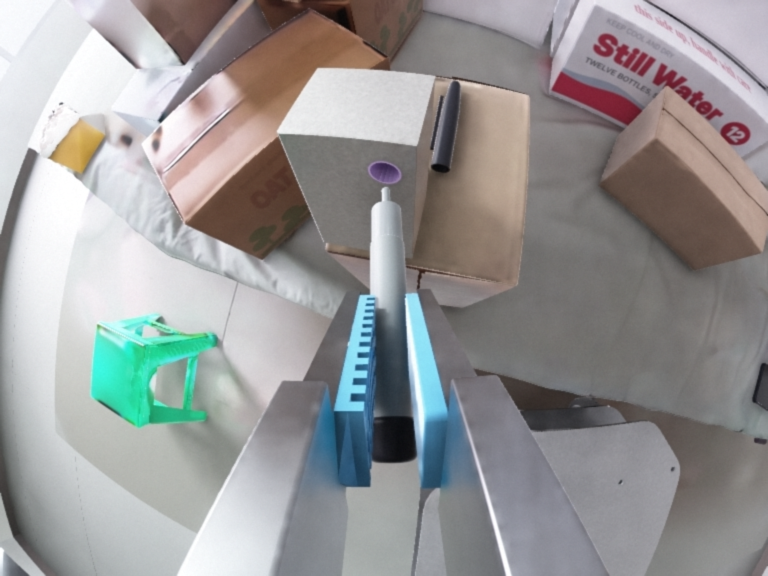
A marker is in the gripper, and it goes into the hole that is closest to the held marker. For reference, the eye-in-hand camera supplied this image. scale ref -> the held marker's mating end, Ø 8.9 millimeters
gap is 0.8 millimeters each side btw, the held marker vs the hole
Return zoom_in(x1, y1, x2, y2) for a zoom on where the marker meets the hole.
zoom_in(340, 120, 480, 260)
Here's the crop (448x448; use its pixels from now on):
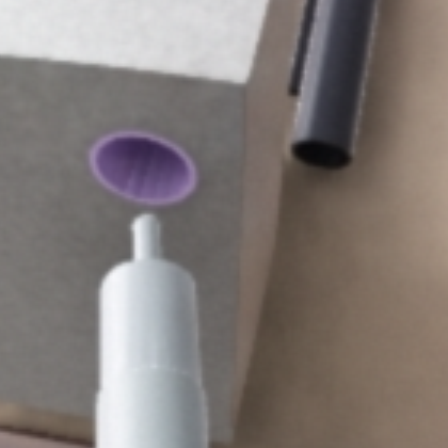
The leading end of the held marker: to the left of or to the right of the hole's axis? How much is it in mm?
Right, 1.9 mm
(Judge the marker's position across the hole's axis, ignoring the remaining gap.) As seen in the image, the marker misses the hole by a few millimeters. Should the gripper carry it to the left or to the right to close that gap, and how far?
To the left, 1.9 mm
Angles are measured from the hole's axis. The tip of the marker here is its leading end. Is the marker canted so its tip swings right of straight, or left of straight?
Left
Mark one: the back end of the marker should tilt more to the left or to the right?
left
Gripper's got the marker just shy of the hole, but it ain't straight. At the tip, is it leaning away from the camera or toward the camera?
Away
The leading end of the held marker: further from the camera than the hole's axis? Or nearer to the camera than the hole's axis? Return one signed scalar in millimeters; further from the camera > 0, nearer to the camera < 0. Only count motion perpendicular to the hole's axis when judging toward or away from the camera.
-4.4
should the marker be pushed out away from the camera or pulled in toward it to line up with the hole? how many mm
pushed out away from the camera, 4.4 mm
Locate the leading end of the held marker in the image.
[146, 217]
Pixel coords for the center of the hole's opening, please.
[142, 169]
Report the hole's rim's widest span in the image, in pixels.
98 px
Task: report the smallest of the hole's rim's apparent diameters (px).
60 px
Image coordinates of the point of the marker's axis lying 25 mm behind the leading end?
[152, 425]
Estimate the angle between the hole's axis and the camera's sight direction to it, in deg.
51 degrees
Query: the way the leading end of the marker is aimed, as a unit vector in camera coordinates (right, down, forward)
[-0.02, -0.90, 0.44]
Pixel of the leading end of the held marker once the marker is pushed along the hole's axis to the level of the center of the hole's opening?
[167, 149]
